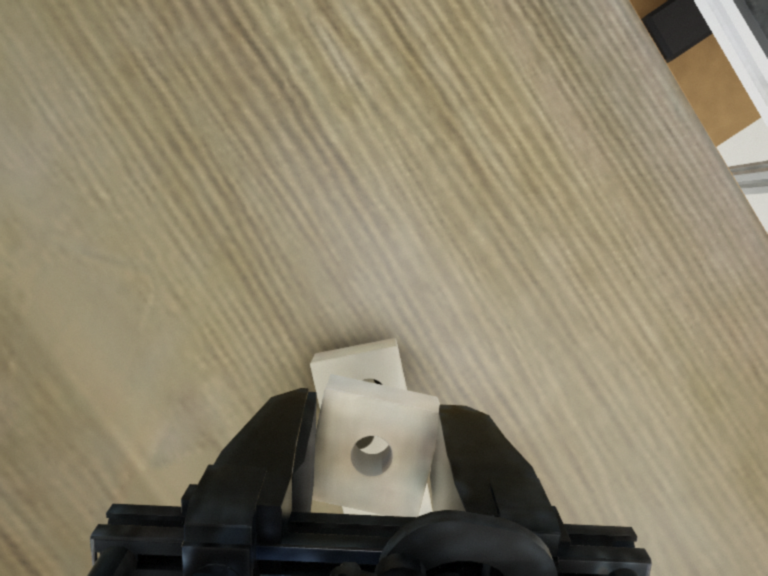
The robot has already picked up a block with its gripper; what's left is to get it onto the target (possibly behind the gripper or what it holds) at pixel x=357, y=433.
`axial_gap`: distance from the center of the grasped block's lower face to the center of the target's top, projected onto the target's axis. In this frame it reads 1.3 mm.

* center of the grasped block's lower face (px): x=372, y=435
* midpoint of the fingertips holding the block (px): x=375, y=435
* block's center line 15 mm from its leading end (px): x=372, y=456
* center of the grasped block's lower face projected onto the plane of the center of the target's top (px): x=372, y=434
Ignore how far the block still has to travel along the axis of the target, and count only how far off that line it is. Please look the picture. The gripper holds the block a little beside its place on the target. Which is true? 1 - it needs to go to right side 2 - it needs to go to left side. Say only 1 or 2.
2
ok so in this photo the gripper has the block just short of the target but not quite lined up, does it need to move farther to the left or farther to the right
farther to the left
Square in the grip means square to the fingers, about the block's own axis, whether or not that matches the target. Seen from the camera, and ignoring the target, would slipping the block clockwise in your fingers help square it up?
No
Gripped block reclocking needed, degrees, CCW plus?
+9.5°
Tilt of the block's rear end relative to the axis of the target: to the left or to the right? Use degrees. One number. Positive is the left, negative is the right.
-0.1
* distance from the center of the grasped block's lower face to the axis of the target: 4.1 mm
